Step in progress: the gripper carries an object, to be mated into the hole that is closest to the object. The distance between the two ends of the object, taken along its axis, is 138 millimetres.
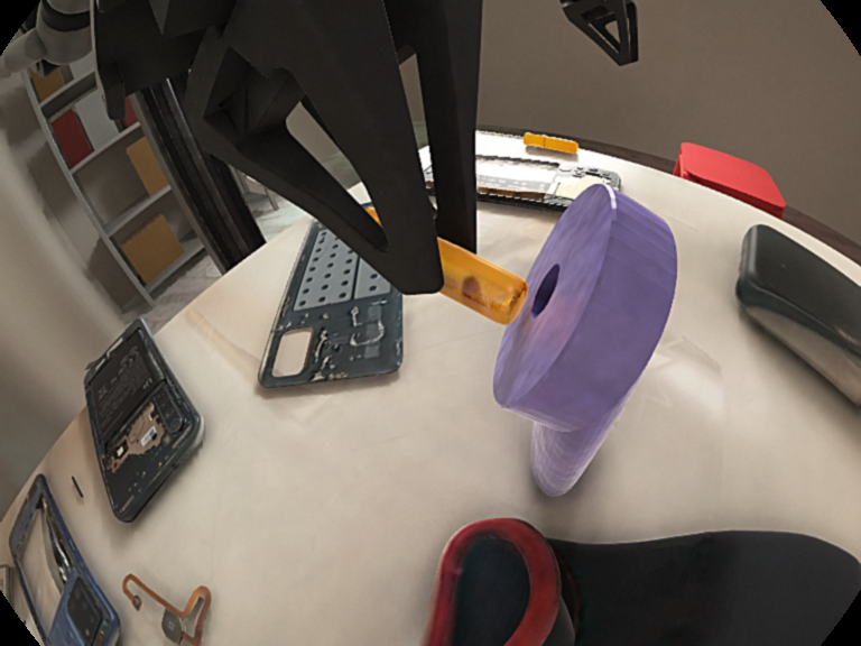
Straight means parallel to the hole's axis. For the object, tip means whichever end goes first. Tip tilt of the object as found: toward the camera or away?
As found, the tip is tilted 23° toward the camera.
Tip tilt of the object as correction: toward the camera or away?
As correction, the tip should be tilted 23° away from the camera.
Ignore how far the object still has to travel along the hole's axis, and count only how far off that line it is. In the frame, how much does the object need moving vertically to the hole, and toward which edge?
5.7 mm, toward the top edge
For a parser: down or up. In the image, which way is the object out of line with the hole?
down
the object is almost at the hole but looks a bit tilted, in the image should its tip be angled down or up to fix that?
its tip should be angled up.
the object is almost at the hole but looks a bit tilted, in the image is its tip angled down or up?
its tip is angled down.
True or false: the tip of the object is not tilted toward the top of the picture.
True
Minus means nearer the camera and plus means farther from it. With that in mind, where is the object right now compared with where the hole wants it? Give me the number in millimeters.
+6.2 mm
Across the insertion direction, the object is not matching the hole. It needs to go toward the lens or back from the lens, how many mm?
Toward the lens, 6.2 mm.
